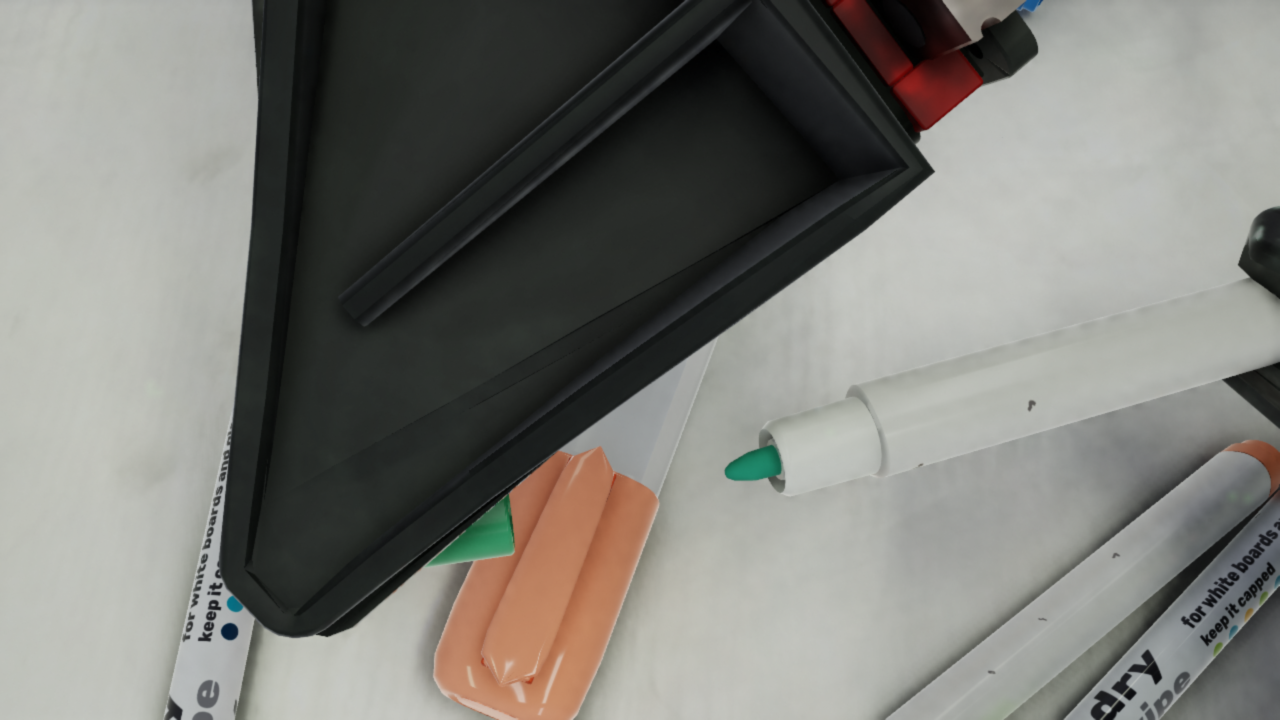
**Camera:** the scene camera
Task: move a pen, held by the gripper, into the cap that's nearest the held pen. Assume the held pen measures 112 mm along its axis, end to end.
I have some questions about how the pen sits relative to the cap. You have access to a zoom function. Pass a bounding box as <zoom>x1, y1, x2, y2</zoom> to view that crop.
<zoom>330, 10, 1040, 720</zoom>
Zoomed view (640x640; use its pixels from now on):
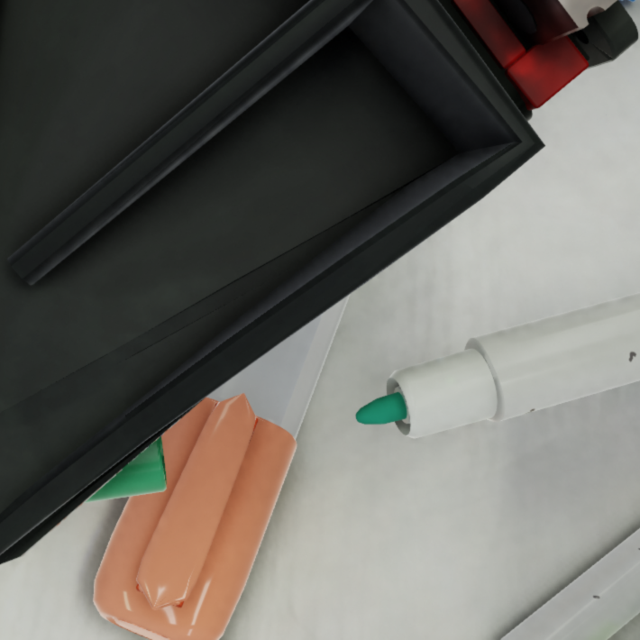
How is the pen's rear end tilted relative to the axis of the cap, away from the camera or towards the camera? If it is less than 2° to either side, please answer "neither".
Away
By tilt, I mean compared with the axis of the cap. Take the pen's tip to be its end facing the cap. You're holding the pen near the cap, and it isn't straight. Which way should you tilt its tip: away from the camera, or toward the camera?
away
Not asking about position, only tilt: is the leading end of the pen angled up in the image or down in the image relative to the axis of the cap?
Down
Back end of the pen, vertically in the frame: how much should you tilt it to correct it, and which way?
7°, down
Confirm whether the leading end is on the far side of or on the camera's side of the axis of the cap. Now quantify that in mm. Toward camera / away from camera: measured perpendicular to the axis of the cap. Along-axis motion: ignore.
Can't tell exactly from this view: somewhere between 3.0 mm to the camera's side and 17.0 mm to the far side. I'd look again from closer, or from another side.
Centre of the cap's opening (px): (161, 446)
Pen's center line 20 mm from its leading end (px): (492, 379)
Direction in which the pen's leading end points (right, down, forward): [-0.95, 0.24, -0.22]
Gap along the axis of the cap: 25.7 mm
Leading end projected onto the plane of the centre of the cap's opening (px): (161, 445)
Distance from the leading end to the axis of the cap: 0.2 mm
